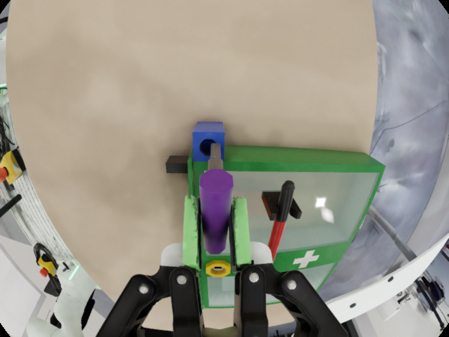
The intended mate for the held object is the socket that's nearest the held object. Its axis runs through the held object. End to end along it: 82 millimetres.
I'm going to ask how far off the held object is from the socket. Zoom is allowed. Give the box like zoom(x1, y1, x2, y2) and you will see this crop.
zoom(180, 110, 280, 210)
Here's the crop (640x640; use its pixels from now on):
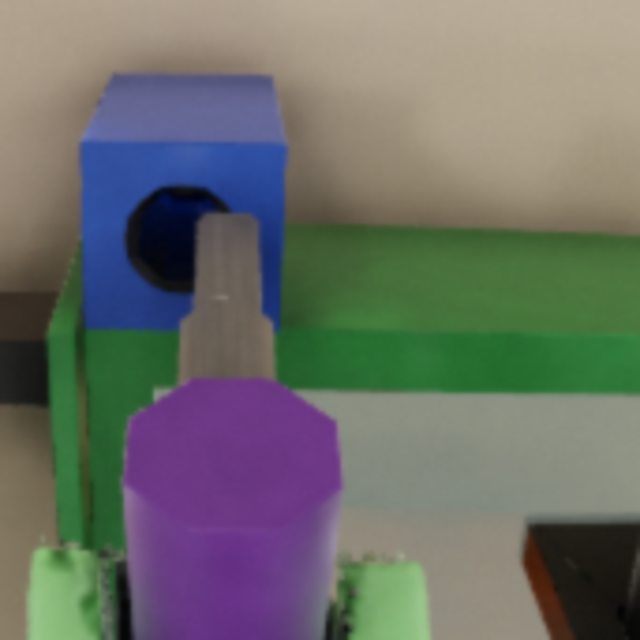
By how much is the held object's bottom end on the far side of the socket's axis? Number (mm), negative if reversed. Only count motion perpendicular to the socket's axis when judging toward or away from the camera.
-3.1
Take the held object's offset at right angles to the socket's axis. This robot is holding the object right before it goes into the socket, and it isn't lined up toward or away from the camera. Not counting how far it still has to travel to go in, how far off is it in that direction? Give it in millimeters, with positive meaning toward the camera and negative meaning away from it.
+3.1 mm
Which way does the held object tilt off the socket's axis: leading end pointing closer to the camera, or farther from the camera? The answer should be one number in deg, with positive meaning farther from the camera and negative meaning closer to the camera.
-17
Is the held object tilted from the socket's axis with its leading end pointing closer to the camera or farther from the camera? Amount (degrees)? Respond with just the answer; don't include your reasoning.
closer, 17°
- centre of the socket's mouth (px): [182, 240]
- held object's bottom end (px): [227, 230]
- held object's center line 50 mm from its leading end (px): [225, 512]
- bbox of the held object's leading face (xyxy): [201, 208, 254, 252]
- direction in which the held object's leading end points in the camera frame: [-0.03, -0.67, 0.74]
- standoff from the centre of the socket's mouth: 4.2 mm
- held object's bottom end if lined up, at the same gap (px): [181, 250]
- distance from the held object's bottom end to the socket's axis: 6.9 mm
